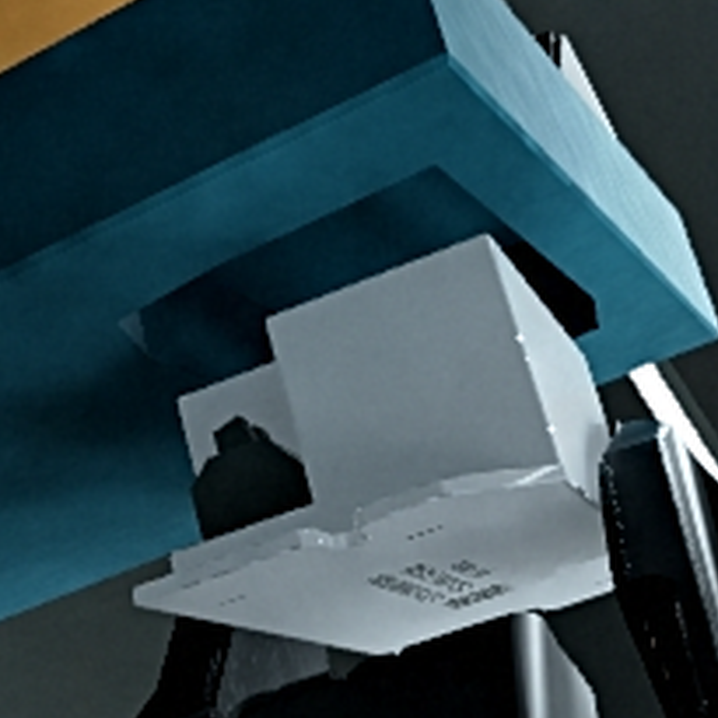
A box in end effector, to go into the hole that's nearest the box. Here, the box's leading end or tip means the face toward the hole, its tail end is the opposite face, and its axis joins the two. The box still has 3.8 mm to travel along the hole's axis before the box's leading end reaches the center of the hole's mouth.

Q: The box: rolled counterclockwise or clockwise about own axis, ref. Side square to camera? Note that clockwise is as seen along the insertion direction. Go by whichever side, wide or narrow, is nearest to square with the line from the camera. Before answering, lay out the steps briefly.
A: Across its leading end, its midline runs from (242, 431) to (553, 314)
Square to the camera, that would run from (231, 423) to (556, 325)
So it's rolled about 13° counterclockwise
Final answer: Counterclockwise
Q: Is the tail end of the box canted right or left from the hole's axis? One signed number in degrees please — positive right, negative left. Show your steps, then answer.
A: Leading end at (393, 374)
20 mm back along its center line: (442, 535)
If it were straight, that would be at (440, 535)
The difference has a component of 1.9 px right
At about 8.87 px/mm, that's 1.9 / 8.87 = 0.2 mm
Its tail end leans asin(0.2 / 20) = 1° that way, so its leading end points left
Final answer: +1
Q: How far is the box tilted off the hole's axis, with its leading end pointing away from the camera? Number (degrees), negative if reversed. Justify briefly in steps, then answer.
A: Leading end at (393, 374)
20 mm back along its center line: (442, 535)
If it were straight, that would be at (440, 535)
The difference has a component of 0.6 px away from the camera
At about 1.97 px/mm, that's 0.6 / 1.97 = 0.3 mm
Its tail end leans asin(0.3 / 20) = 1° that way, so its leading end points toward the camera
Final answer: -1
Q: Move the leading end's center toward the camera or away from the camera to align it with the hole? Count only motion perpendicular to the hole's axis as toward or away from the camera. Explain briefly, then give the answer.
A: Leading end at (393, 374), hole at (383, 326)
Gap along the axis ≈ 3.8 mm
Pushed straight in, it lands at (385, 344)
Its miss has a component of 18.0 px away from the camera
Scale that way ≈ 3.0 px/mm
Offset = 18.0 / 3.0 = 6.0 mm
Final answer: Toward
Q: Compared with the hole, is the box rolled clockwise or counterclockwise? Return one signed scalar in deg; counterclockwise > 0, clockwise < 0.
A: -6
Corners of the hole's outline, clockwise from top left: (78, 329), (435, 164), (624, 324), (348, 435)
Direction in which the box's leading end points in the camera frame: [-0.26, -0.92, 0.30]
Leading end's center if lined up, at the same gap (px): (392, 357)
